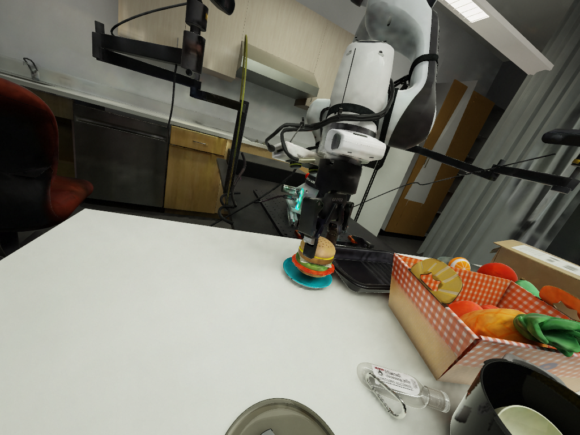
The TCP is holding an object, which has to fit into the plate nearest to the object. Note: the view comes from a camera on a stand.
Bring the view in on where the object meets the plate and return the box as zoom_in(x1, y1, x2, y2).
zoom_in(260, 210, 360, 310)
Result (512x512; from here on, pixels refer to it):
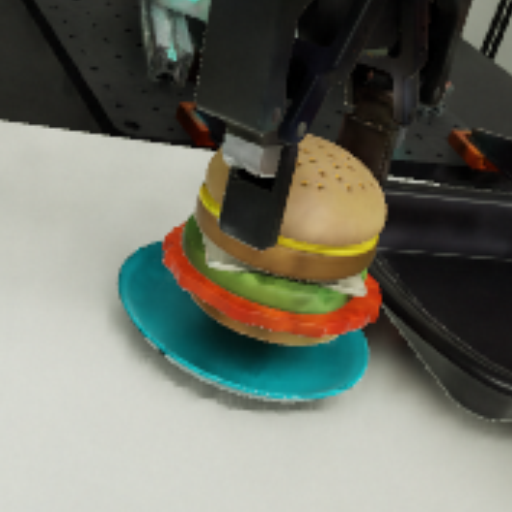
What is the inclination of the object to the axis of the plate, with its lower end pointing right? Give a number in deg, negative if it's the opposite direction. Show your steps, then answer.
Lower end at (264, 301)
50 mm back along its center line: (297, 181)
If it were straight, that would be at (306, 187)
The difference has a component of 9.6 px left
At about 2.77 px/mm, that's 9.6 / 2.77 = 3.5 mm
Its back end leans asin(3.5 / 50) = 4° that way, so its lower end points right
Final answer: 4
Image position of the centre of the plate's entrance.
(244, 310)
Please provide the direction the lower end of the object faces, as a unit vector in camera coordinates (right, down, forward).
[-0.22, 0.94, 0.27]
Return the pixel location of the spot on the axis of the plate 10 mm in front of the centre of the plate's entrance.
(251, 289)
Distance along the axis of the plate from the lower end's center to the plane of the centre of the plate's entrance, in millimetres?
8.1 mm
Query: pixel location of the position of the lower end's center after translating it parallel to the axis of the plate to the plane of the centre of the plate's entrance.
(258, 319)
